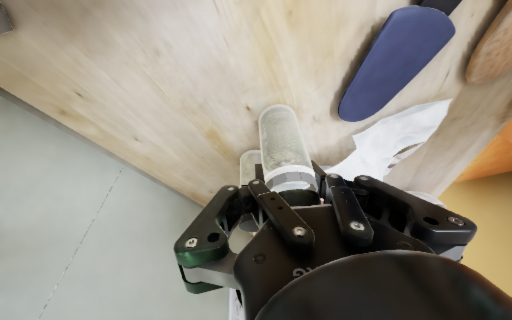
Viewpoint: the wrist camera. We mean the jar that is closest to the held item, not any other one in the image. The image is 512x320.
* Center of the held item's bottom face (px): [290, 201]
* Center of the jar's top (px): [291, 194]
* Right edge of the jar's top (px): [317, 189]
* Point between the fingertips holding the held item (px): [283, 170]
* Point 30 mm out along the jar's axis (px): [299, 230]
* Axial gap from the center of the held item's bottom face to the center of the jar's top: 3.1 mm
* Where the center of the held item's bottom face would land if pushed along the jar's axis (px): [289, 198]
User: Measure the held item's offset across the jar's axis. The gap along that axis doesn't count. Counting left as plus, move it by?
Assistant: -2.4 mm
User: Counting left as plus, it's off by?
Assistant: 2.4 mm
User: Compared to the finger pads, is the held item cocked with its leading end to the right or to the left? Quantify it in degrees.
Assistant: Can't tell exactly from this view: somewhere between 17° left and 29° right. I'd look again from closer, or from another side.
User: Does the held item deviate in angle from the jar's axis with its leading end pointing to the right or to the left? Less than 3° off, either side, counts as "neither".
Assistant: neither
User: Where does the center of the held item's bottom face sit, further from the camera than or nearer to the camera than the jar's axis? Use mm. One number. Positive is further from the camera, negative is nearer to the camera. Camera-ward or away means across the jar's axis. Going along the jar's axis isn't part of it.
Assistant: 7.8
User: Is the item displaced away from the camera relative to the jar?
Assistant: Yes
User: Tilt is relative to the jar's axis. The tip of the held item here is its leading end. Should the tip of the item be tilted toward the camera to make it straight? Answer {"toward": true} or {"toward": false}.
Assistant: {"toward": false}
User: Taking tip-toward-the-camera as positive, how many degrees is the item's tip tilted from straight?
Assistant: 3 degrees
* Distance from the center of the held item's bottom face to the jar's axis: 8.1 mm
